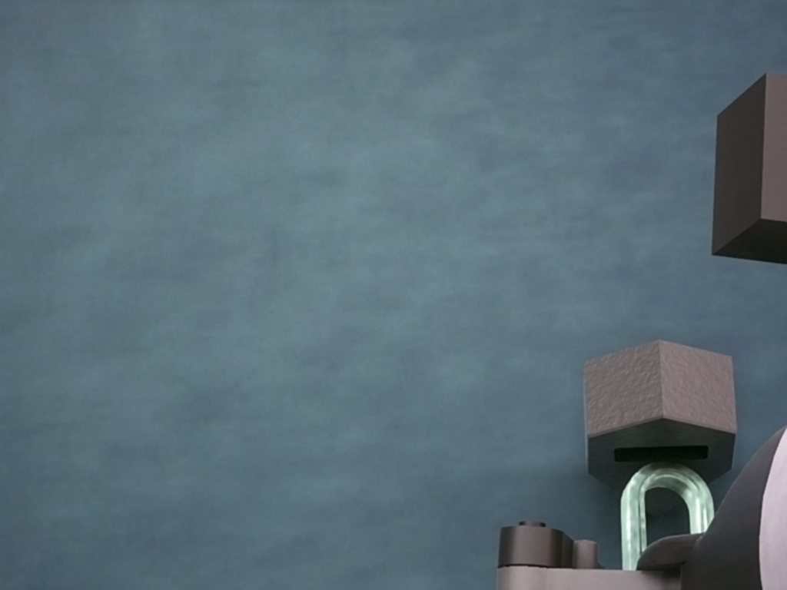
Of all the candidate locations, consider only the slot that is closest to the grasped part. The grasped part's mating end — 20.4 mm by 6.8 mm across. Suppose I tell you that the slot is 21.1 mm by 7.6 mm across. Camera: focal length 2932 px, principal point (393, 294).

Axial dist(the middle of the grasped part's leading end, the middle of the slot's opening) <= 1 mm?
Yes
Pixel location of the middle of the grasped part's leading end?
(665, 466)
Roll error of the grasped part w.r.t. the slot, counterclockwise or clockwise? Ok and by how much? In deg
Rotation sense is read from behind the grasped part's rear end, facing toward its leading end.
16° clockwise
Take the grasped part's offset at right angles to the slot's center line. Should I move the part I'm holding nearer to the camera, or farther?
I should move it nearer.
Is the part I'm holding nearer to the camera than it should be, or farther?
It's farther than it should be.
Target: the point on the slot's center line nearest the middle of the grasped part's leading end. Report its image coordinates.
(661, 455)
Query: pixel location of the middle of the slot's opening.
(660, 453)
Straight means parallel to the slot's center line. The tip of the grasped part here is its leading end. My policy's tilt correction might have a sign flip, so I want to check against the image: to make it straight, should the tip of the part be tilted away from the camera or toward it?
The tip should be tilted toward the camera.
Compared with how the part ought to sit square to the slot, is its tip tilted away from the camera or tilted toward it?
Away from the camera
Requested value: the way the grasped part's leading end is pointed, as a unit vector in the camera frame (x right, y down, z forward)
[0.00, -0.86, 0.50]
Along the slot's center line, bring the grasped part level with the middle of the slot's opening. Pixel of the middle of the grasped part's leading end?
(664, 465)
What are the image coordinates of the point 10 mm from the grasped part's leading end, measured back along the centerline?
(667, 506)
